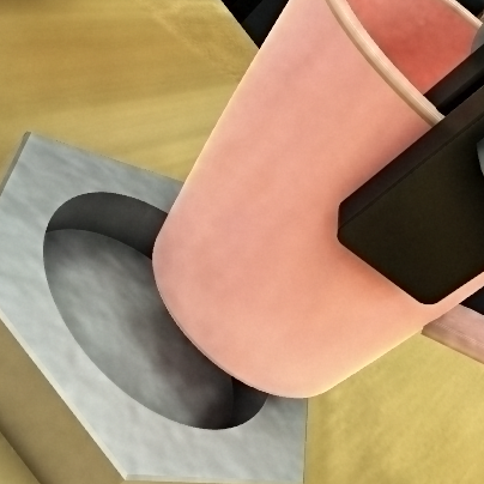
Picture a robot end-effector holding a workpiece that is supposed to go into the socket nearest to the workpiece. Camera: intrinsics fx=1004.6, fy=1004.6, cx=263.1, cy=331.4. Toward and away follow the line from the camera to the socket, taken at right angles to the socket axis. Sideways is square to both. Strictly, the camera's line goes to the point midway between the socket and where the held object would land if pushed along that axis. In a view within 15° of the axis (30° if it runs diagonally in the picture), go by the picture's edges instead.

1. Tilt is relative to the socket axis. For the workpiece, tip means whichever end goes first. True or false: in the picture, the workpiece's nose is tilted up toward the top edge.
False

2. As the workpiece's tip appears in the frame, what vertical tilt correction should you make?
Tip tilted up

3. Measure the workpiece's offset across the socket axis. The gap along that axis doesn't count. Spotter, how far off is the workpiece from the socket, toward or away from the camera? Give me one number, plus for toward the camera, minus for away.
-16 mm

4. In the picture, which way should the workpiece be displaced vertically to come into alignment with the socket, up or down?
Up
